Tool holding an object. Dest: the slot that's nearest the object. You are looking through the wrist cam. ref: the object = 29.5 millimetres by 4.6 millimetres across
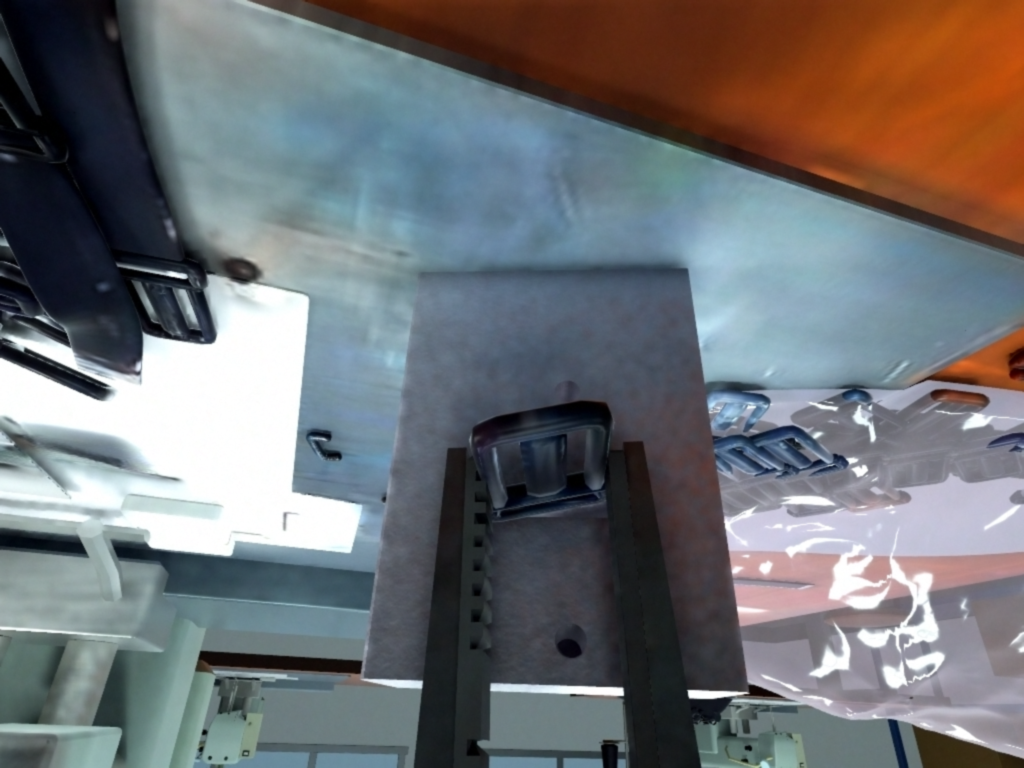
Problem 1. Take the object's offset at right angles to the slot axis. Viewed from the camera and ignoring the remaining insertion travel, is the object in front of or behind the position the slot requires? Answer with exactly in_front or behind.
in_front
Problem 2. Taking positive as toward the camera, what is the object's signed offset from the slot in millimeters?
+2.0 mm
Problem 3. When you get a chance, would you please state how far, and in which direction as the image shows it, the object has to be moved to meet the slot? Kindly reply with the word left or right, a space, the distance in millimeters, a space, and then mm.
right 4.8 mm
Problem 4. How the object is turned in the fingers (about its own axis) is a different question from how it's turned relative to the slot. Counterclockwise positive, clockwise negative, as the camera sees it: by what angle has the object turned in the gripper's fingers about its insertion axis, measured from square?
9°
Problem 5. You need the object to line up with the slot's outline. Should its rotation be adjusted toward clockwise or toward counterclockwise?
It should be adjusted toward clockwise.
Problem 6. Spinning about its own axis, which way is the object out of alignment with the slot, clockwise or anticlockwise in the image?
It's out anticlockwise.
